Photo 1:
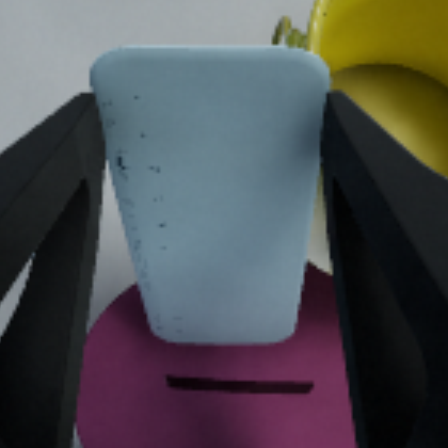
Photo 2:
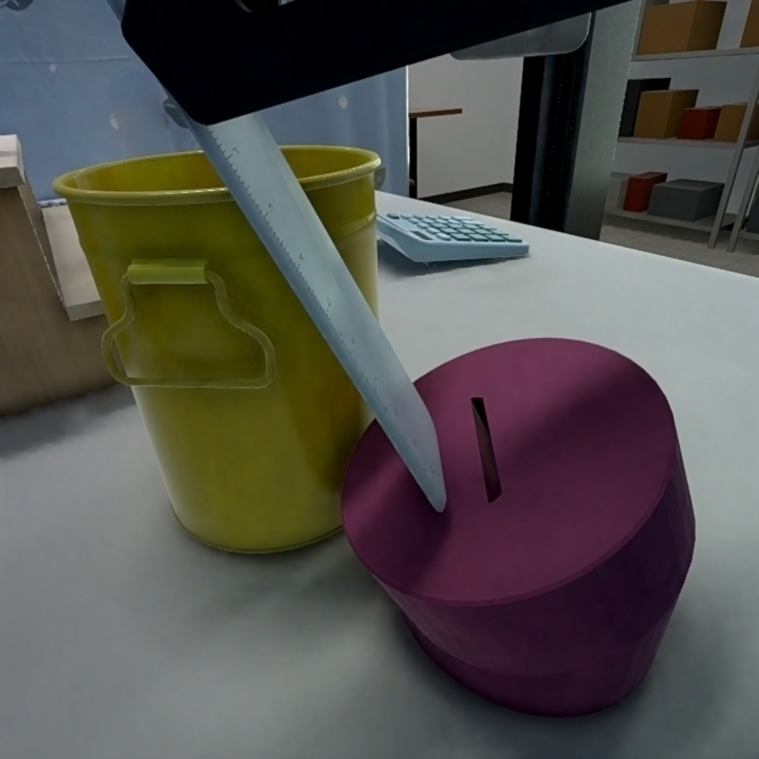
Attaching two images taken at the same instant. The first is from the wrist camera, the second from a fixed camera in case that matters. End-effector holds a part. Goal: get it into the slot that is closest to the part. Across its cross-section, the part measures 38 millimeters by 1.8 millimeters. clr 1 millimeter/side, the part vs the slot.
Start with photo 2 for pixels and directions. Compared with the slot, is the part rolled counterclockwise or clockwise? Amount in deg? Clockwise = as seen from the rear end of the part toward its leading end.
counterclockwise, 3.6 deg
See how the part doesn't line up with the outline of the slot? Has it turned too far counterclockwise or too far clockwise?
counterclockwise
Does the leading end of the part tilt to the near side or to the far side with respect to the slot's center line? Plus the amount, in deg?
near side, 1.1 deg
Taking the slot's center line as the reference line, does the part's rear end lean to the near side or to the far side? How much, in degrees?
far side, 1.1 deg
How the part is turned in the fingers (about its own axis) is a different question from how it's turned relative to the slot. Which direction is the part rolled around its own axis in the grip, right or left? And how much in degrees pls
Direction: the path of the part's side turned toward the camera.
left, 0.6 deg
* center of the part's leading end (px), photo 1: [223, 343]
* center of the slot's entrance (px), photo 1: [238, 386]
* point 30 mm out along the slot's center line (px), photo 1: [235, 351]
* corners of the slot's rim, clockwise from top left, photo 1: [164, 375], [313, 382], [313, 394], [162, 387]
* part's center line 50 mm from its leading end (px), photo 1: [218, 266]
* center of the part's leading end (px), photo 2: [440, 468]
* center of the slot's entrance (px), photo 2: [485, 442]
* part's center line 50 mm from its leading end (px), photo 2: [351, 320]
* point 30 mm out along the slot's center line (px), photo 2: [442, 359]
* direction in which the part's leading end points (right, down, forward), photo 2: [0.45, 0.74, 0.50]
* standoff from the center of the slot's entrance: 0.7 mm
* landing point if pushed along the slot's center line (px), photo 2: [441, 470]
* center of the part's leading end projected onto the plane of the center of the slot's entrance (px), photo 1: [223, 344]
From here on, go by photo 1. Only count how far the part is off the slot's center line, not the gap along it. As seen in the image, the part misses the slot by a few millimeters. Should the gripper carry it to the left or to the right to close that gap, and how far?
To the right, 2.8 mm
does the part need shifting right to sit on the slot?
yes
